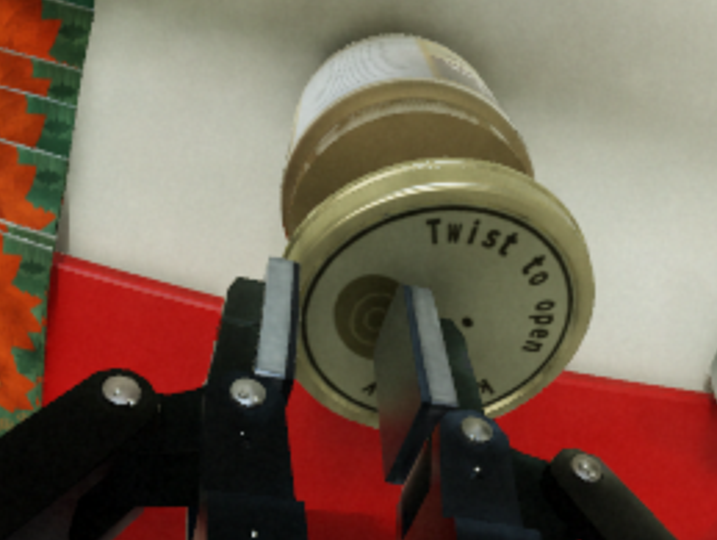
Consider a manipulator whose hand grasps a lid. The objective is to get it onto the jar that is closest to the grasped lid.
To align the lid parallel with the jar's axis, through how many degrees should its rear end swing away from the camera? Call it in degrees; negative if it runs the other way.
-6
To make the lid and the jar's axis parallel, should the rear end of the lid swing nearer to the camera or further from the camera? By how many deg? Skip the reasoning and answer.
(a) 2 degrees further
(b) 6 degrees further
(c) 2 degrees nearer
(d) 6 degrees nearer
d
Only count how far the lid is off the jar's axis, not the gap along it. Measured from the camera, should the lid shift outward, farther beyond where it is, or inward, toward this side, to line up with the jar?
Inward
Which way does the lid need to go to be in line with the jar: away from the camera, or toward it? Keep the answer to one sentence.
It needs to go toward the camera.
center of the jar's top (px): (415, 232)
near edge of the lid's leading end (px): (405, 161)
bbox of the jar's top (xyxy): [288, 111, 539, 337]
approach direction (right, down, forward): [-0.02, -0.34, 0.94]
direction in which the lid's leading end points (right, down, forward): [-0.05, -0.43, 0.90]
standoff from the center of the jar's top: 30 mm
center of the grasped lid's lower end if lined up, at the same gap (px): (427, 291)
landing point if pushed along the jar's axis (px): (421, 241)
